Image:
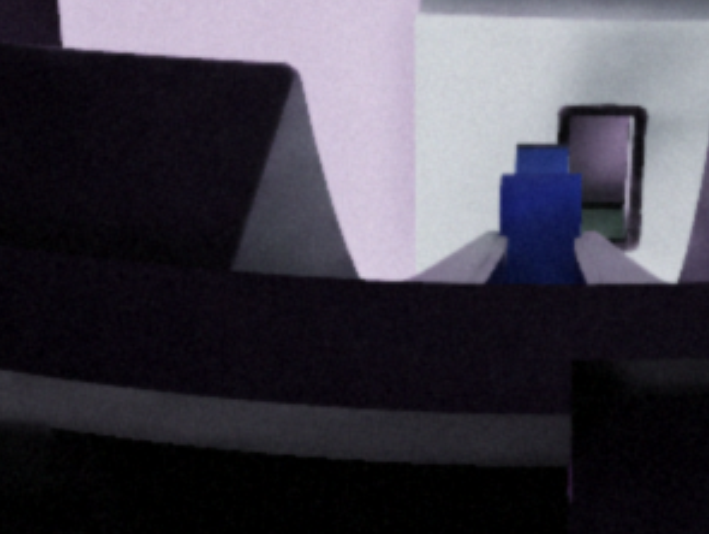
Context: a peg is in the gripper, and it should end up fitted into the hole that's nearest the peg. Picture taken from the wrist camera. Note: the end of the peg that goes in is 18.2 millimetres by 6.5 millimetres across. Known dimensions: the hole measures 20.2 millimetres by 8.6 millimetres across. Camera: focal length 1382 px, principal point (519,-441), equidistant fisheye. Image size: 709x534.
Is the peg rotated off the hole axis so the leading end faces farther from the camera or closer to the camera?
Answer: Closer
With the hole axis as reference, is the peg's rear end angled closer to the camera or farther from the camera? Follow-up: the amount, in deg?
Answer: 4° farther
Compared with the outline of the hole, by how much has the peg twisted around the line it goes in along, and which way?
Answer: Anticlockwise, 2°.
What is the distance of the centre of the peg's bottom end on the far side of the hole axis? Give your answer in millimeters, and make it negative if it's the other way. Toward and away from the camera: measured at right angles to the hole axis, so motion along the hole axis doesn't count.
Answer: -2.8
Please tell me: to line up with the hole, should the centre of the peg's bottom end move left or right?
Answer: Right
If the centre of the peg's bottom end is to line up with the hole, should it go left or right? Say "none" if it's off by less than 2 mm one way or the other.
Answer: Right
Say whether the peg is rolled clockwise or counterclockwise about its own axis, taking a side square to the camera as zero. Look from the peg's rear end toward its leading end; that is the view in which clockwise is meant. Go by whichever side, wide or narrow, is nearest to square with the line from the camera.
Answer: Counterclockwise
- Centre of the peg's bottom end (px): (543,202)
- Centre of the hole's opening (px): (599,180)
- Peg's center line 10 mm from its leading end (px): (542,249)
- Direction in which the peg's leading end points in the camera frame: [0.03, -0.16, 0.99]
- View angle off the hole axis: 31°
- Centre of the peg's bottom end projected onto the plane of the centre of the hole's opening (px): (544,164)
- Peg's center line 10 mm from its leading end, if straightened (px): (543,244)
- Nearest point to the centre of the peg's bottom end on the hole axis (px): (601,218)
